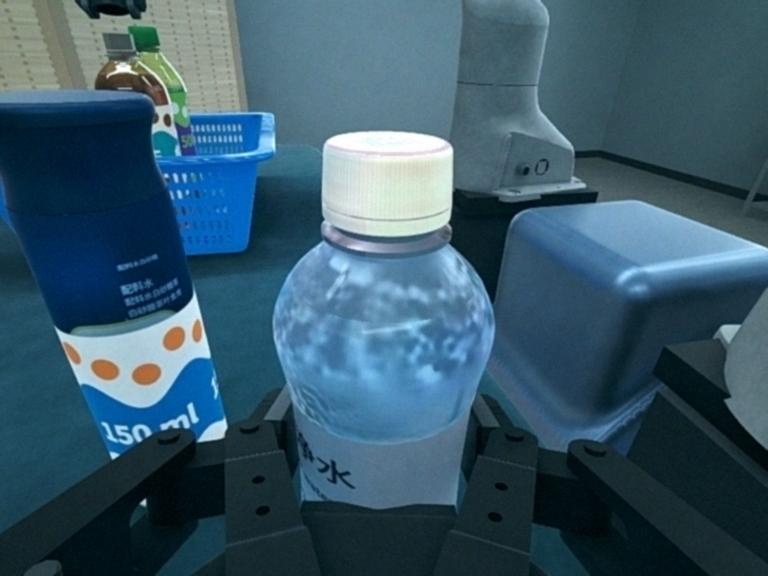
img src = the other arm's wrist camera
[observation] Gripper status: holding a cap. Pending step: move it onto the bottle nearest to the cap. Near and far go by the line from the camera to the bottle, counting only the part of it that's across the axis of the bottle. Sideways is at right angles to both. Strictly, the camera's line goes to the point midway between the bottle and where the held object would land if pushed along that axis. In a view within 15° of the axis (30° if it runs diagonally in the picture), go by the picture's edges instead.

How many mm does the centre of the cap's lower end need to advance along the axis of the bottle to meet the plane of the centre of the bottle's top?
18.8 mm
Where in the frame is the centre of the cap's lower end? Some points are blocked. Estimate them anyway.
(112, 9)
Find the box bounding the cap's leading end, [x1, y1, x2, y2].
[92, 3, 130, 16]
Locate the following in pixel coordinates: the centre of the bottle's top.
(117, 33)
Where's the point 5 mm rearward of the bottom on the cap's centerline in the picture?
(110, 3)
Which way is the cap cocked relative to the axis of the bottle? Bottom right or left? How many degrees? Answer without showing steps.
left, 2 degrees
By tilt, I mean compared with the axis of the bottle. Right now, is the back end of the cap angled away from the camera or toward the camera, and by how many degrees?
Away from the camera, 15 degrees
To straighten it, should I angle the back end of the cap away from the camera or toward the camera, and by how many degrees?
Toward the camera, 15 degrees
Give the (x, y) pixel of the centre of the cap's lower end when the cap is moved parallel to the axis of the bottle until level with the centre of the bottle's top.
(118, 33)
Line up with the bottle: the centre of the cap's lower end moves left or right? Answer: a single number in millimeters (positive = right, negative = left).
-0.6
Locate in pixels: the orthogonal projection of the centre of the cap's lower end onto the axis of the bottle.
(111, 9)
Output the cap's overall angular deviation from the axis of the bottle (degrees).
15 degrees
